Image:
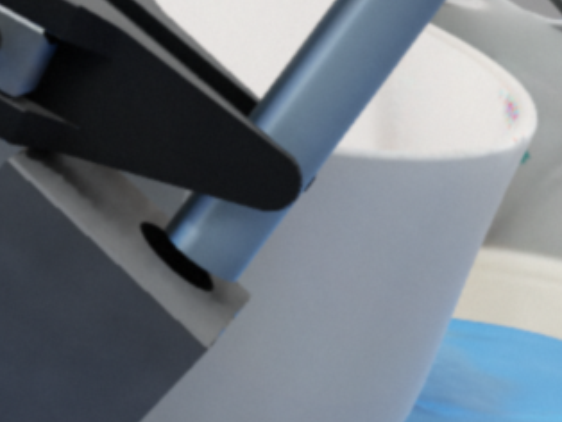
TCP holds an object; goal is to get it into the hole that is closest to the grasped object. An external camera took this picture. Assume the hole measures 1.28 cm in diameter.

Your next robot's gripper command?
Tilt the object's tail end 6° right, pivoting on its leading end. Move the object 0.21 cm left and 0.06 cm away from the camera. Then push it straight in.
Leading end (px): (201,253)
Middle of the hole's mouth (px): (176,256)
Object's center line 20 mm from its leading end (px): (290,133)
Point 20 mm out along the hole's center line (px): (278,147)
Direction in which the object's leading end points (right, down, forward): [-0.57, 0.78, 0.25]
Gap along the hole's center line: 0.27 cm
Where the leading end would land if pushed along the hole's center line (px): (187,268)
